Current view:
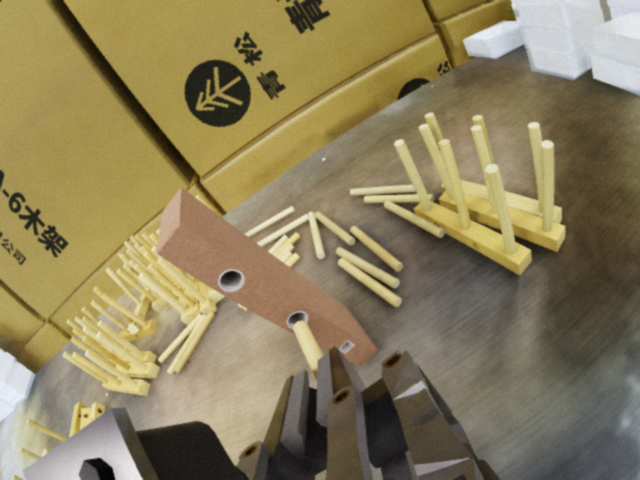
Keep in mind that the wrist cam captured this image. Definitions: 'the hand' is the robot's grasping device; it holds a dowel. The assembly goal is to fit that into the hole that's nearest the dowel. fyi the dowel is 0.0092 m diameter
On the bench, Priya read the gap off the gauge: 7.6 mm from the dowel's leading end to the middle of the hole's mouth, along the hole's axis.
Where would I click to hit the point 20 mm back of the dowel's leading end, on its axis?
(310, 347)

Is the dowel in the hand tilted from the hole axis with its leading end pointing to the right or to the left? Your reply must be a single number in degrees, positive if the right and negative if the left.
1

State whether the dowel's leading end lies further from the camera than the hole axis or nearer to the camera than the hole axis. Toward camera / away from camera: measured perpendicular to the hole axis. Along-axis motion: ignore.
nearer

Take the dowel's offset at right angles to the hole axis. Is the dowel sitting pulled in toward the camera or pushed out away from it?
Pulled in toward the camera, 2.0 mm.

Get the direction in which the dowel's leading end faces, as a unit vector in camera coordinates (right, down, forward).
[-0.35, -0.43, 0.83]

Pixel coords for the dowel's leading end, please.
(299, 325)

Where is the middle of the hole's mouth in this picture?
(297, 320)

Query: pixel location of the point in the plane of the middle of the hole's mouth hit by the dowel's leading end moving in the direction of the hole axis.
(296, 318)

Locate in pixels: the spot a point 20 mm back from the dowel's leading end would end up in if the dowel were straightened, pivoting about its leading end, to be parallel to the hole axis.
(311, 347)
